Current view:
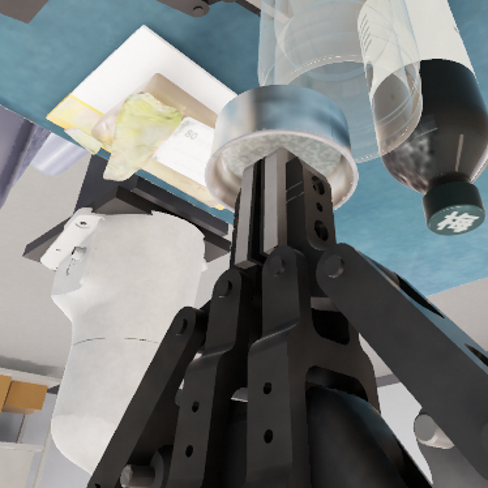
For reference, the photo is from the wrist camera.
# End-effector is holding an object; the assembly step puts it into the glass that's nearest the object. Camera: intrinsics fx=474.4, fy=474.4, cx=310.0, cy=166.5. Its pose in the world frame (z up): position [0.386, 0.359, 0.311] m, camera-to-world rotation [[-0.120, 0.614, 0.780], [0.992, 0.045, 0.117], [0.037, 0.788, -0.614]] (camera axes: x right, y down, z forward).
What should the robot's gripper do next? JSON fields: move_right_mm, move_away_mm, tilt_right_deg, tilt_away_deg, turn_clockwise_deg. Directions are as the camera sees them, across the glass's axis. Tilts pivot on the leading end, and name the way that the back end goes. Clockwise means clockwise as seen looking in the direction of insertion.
{"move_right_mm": 22.9, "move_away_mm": 7.1, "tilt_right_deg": 0, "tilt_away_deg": 0, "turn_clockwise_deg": 0}

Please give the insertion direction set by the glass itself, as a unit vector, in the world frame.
[0.00, 0.00, -1.00]

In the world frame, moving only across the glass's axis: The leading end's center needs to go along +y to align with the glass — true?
yes

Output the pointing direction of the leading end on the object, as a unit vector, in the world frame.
[0.00, 0.01, -1.00]

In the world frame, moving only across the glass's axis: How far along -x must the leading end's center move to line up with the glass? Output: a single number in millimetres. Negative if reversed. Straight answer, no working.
-3

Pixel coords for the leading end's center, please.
x=282, y=133

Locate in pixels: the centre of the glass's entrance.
x=342, y=117

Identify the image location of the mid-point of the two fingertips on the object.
x=282, y=185

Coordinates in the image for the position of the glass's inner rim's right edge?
x=412, y=113

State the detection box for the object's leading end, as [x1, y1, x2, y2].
[215, 84, 348, 173]

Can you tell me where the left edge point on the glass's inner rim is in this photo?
x=272, y=121

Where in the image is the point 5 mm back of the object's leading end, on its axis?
x=282, y=144

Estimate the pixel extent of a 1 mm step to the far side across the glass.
1.8

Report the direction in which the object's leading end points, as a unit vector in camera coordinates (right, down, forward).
[-0.03, -0.79, 0.61]

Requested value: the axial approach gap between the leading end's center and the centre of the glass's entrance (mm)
13

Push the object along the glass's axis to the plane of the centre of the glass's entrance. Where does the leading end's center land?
x=282, y=107
